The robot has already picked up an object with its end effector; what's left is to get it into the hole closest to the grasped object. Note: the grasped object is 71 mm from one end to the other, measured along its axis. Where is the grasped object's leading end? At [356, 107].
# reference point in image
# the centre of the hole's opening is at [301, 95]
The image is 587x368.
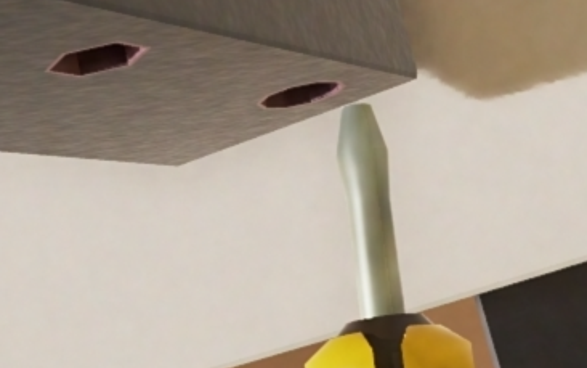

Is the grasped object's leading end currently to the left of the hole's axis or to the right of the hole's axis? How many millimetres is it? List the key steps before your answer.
Leading end at [356, 107], hole at [301, 95]
Gap along the axis ≈ 3.8 mm
Pushed straight in, it lands at [347, 72]
Its miss has a component of 50.5 px to the right
Scale that way ≈ 9.45 px/mm
Offset = 50.5 / 9.45 = 5.3 mm
Final answer: 5.3 mm right
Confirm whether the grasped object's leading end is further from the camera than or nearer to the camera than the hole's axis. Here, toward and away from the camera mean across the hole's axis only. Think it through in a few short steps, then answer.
Leading end at [356, 107], hole at [301, 95]
Gap along the axis ≈ 3.8 mm
Pushed straight in, it lands at [347, 72]
Its miss has a component of 11.1 px nearer to the camera
Scale that way ≈ 2.24 px/mm
Offset = 11.1 / 2.24 = 5.0 mm
Final answer: Nearer
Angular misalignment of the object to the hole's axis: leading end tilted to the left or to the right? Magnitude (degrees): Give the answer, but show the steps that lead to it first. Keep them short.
Leading end at [356, 107]
20 mm back along its center line: [381, 298]
If it were straight, that would be at [402, 295]
The difference has a component of 20.6 px to the left
At about 9.9 px/mm, that's 20.6 / 9.9 = 2.1 mm
Its rear end leans asin(2.1 / 20) = 6° that way, so its leading end points to the right
Final answer: 6° right
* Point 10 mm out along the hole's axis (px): [322, 184]
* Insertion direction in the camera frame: [-0.23, -0.95, 0.19]
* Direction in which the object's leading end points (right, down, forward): [-0.13, -0.97, 0.22]
